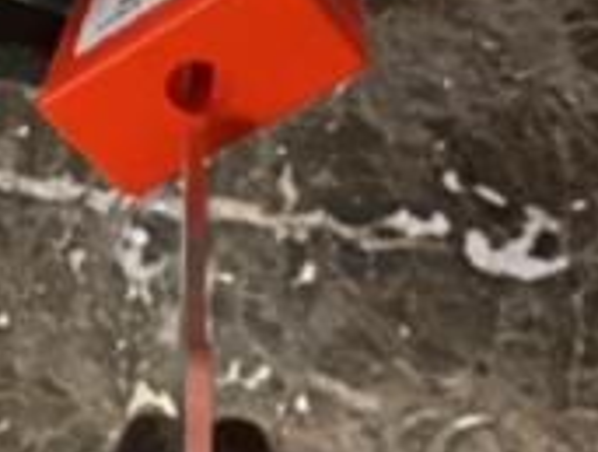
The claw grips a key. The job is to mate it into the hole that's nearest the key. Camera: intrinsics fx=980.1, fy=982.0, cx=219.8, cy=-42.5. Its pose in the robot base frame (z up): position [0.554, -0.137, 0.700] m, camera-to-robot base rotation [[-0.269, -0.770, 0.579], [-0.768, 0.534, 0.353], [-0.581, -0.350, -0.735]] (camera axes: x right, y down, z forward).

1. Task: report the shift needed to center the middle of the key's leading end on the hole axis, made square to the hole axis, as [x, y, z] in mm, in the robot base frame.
[2.1, -3.9, 3.5]
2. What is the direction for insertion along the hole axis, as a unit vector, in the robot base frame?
[0.86, 0.00, -0.51]
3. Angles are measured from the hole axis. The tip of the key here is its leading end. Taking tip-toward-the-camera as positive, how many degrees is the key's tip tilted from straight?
2.7 degrees
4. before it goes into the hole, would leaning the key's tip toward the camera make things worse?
yes
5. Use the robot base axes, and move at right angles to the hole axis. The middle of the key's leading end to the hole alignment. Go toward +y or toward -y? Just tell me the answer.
-y
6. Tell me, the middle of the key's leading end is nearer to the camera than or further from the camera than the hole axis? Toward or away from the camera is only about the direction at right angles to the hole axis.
further
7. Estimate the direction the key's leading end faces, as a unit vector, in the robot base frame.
[0.90, 0.02, -0.43]
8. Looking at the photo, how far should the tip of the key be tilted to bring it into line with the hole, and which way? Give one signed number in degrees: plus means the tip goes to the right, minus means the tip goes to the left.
4.8°
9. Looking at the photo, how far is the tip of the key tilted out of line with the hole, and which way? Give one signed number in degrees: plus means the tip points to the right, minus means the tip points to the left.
-4.8°
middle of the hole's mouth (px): x=198, y=88
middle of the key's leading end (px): x=194, y=135
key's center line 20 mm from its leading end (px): x=192, y=263
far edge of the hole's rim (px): x=194, y=115
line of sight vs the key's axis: 42.5°
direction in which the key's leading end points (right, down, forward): [-0.01, -0.53, 0.85]
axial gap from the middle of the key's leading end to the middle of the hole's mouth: 2.3 mm
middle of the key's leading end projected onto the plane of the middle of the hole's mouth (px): x=196, y=124
